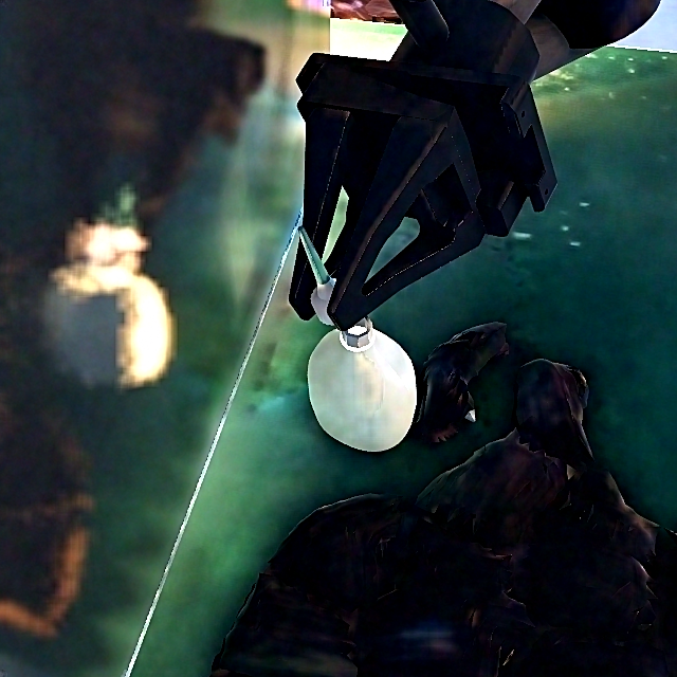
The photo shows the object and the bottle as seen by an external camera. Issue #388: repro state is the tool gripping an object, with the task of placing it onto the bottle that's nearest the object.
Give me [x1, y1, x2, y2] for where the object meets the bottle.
[250, 200, 400, 350]
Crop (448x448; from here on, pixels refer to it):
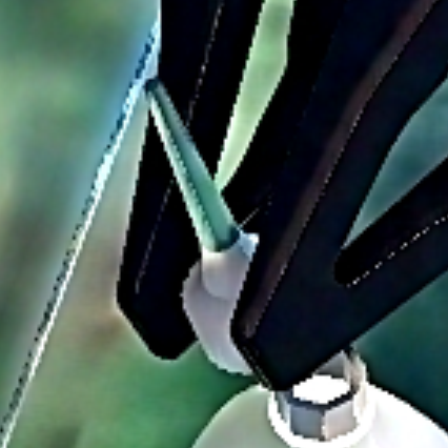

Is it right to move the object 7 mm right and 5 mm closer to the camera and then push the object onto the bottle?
No. Swing the object's top 12° right and 7° closer to the camera, pivoting on its bottom. Then make that move, and slide it straight on.
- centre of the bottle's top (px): [319, 373]
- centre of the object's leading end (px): [261, 327]
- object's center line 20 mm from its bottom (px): [216, 229]
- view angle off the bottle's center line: 34°
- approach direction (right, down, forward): [0.06, 0.54, 0.84]
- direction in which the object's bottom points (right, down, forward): [0.28, 0.61, 0.74]
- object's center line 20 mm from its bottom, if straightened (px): [251, 238]
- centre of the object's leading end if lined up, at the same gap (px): [317, 354]
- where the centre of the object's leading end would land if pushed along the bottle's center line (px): [263, 346]
